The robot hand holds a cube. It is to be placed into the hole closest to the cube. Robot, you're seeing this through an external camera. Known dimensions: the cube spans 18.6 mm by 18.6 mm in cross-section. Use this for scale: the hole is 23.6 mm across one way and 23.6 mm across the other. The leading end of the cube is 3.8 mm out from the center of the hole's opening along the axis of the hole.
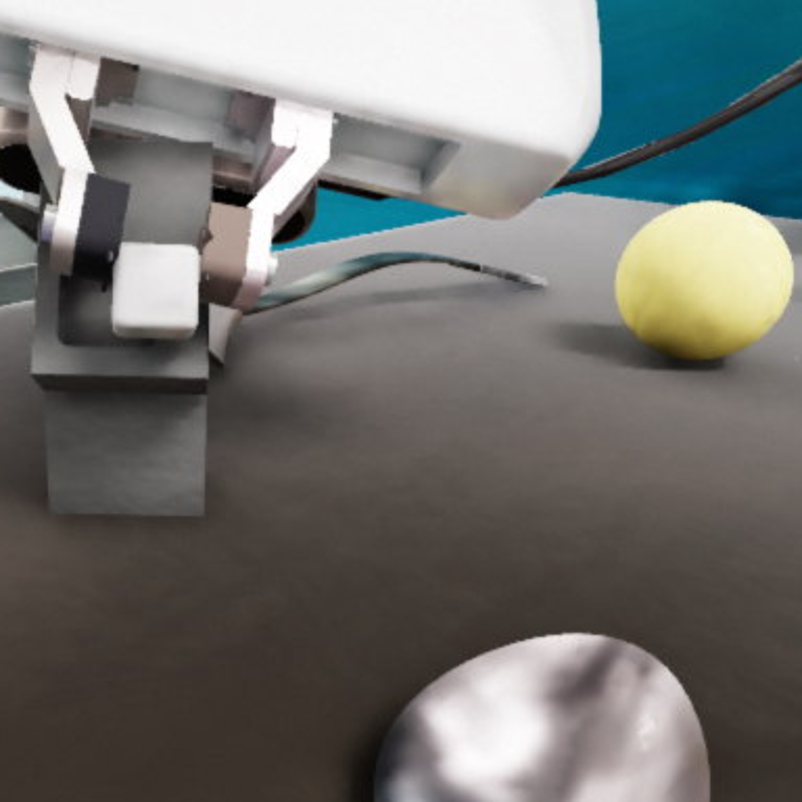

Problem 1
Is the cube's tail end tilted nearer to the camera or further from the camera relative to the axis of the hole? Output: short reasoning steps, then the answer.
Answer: If it were straight, the cube would be seen about 17° from end-on
It's seen about 10° from end-on
Its tail end leans 17 - 10 = 7° nearer to the camera, so its leading end points further from the camera
Answer: nearer

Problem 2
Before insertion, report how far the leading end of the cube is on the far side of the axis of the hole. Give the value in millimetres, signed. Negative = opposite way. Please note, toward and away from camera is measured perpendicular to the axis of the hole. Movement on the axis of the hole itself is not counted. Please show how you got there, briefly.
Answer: Leading end at (153, 300), hole at (108, 298)
Gap along the axis ≈ 3.8 mm
Pushed straight in, it lands at (154, 305)
Its miss has a component of 16.7 px nearer to the camera
Scale that way ≈ 4.04 px/mm
Offset = 16.7 / 4.04 = 4.1 mm
Answer: -4.1

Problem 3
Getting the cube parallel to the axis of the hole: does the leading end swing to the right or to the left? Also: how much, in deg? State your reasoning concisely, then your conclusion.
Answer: Leading end at (153, 300)
10 mm back along its center line: (155, 292)
If it were straight, that would be at (151, 287)
The difference has a component of 2.0 px to the right
At about 4.47 px/mm, that's 2.0 / 4.47 = 0.4 mm
Its tail end leans asin(0.4 / 10) = 2° that way, so its leading end points to the left
Answer: right, 2 degrees

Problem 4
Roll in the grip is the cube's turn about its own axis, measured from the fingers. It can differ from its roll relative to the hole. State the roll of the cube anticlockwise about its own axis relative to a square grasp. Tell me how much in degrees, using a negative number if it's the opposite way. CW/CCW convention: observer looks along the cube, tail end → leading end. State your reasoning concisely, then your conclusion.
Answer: Across its leading end, its midline runs from (115, 298) to (191, 301)
Square in the fingers, that would run from (116, 293) to (191, 307)
So it's rolled about 8° anticlockwise
Answer: +8
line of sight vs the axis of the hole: 18 degrees
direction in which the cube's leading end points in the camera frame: [-0.09, 0.04, 1.00]
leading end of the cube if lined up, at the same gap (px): (106, 293)
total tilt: 8 degrees
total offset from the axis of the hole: 11.2 mm
